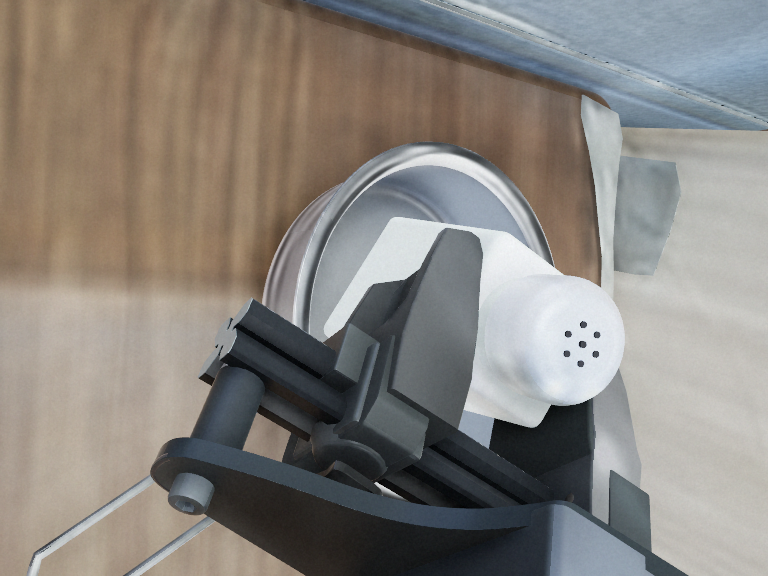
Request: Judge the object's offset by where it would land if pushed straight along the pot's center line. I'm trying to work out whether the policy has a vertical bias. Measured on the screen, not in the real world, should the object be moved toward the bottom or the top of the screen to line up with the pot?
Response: Bottom
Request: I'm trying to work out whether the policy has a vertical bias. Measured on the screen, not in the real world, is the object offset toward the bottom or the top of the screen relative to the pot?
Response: Top
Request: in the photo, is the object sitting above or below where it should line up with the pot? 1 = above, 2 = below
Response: 1
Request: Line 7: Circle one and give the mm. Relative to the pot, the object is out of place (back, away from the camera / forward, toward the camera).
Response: Forward, toward the camera, 24.0 mm
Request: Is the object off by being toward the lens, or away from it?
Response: Toward the lens, 24.0 mm.
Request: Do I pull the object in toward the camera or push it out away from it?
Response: Push it out away from the camera, 24.0 mm.
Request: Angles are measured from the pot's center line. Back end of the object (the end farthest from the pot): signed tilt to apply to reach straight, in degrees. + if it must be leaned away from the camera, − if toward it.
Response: 19°
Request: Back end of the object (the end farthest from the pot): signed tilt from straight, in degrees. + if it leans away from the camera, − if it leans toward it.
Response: -19°
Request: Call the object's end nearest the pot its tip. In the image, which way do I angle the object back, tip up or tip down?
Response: Tip down
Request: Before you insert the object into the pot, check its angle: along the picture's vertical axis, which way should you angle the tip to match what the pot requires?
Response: Down
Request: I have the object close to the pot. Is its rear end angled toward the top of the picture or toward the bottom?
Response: Bottom
